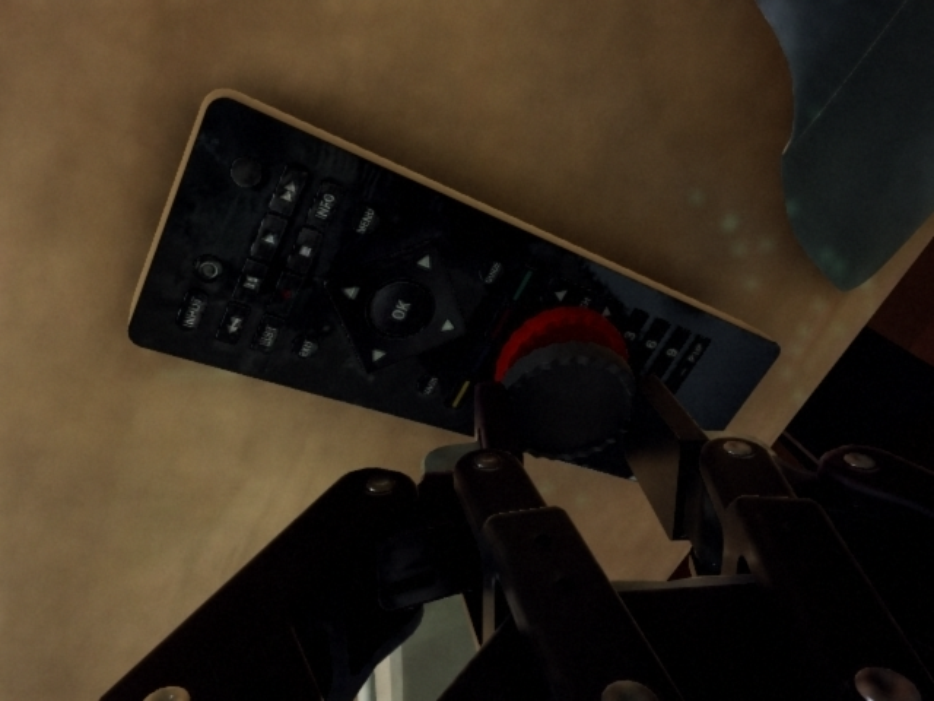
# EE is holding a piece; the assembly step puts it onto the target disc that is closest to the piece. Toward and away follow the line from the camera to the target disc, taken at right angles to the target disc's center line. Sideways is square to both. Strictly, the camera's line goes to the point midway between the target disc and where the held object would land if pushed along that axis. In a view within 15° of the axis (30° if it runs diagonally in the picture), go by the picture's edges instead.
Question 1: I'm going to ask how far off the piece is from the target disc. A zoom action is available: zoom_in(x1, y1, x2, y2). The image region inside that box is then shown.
zoom_in(440, 260, 690, 510)
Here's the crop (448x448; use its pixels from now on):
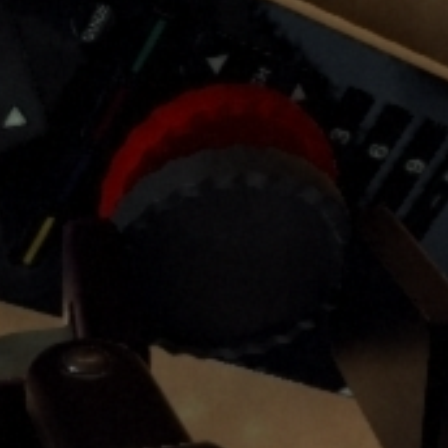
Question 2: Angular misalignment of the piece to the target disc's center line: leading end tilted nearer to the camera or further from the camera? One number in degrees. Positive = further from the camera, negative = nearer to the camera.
0
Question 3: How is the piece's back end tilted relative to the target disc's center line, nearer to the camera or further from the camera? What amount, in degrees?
0 deg
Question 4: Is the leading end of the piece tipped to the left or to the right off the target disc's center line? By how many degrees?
right, 16 deg
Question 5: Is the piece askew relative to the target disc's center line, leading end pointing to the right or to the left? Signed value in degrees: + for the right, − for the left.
16
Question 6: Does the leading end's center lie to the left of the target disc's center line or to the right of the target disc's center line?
left
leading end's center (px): (223, 240)
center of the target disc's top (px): (227, 210)
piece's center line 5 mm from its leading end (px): (229, 266)
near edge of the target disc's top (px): (169, 130)
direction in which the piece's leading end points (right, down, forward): [-0.06, -0.63, 0.77]
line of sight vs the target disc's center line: 41 deg
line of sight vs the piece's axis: 44 deg
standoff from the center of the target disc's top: 6 mm
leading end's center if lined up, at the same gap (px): (244, 232)
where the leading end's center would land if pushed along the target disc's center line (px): (207, 217)
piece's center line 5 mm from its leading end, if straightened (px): (238, 261)
